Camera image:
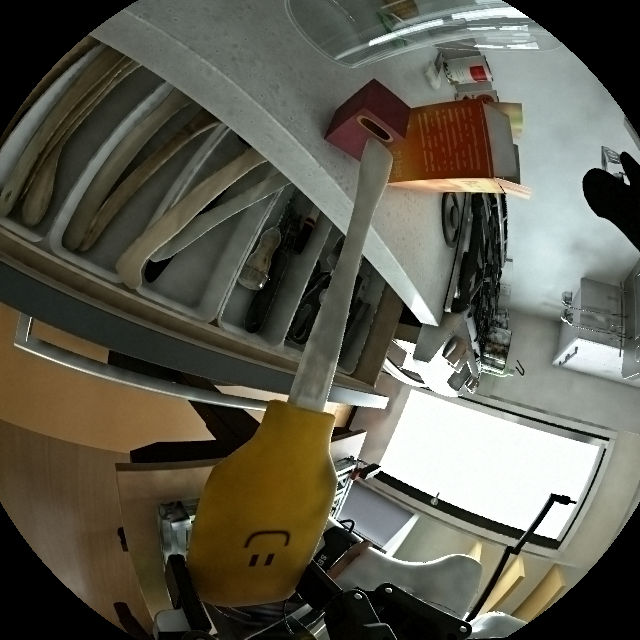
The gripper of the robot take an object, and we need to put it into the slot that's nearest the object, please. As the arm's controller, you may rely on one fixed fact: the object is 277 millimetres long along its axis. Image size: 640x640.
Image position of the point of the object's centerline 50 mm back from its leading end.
(368, 194)
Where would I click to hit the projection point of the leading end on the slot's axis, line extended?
(373, 137)
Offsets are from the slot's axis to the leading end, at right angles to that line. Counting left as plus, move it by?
6.6 mm
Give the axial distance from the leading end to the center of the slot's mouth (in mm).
8.9 mm
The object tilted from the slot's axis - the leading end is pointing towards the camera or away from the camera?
away
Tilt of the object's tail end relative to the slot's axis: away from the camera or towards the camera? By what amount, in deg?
towards, 14 degrees
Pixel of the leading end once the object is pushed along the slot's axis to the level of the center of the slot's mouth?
(383, 138)
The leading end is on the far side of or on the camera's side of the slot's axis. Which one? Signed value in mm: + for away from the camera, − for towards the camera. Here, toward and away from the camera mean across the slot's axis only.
+7.0
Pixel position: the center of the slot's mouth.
(375, 129)
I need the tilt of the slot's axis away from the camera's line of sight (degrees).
44 degrees
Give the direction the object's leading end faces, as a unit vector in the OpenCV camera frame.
[0.28, -0.92, 0.26]
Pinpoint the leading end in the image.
(381, 146)
